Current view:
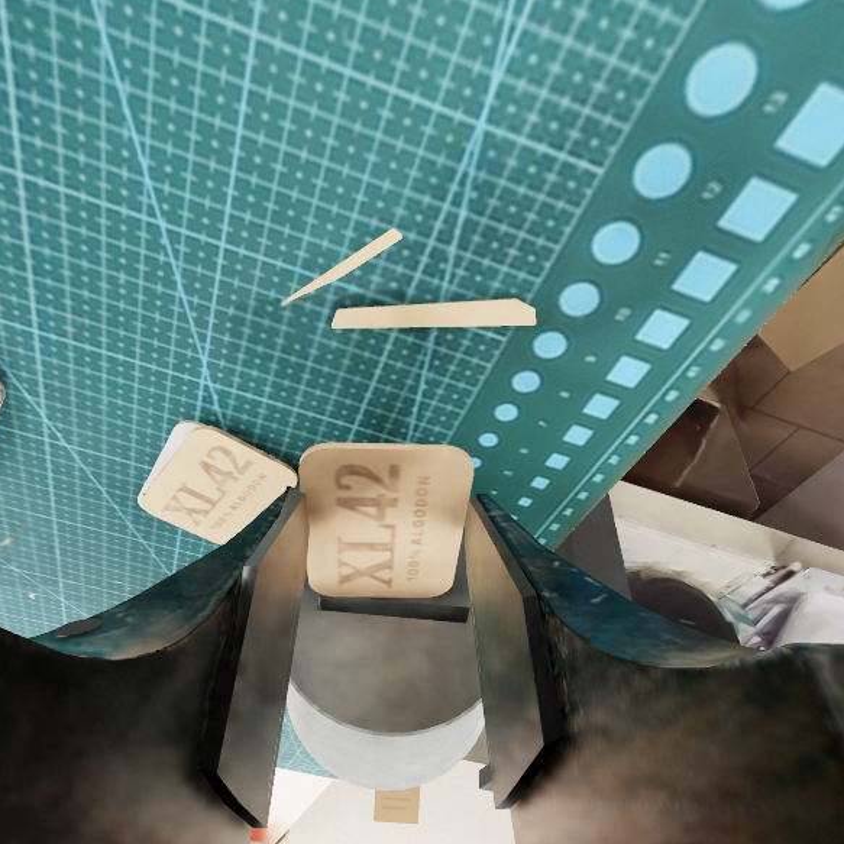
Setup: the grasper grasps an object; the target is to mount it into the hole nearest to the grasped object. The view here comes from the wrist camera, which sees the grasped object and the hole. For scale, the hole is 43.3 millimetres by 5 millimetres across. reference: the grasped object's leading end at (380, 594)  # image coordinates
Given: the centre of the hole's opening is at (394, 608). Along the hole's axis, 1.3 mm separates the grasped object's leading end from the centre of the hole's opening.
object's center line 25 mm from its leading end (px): (383, 540)
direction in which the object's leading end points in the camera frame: [-0.06, 0.74, 0.67]
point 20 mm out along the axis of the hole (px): (396, 569)
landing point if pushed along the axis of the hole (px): (380, 596)

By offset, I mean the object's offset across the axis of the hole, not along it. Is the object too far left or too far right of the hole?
left

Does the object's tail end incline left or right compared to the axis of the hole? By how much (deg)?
0°

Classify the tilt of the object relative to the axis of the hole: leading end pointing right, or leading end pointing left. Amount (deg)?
0°

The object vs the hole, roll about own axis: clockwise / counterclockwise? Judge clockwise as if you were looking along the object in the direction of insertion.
counterclockwise

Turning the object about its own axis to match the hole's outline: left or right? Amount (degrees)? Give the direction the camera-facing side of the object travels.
left, 5°

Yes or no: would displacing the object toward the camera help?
Yes

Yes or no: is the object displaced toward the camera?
No

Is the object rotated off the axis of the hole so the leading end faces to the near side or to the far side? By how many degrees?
near side, 2°

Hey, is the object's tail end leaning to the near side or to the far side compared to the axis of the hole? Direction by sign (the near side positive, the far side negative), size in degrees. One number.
-2

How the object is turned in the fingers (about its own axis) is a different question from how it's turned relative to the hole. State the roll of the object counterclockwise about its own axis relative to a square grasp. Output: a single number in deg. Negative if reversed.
1
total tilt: 2°
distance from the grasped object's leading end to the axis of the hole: 0.0054 m
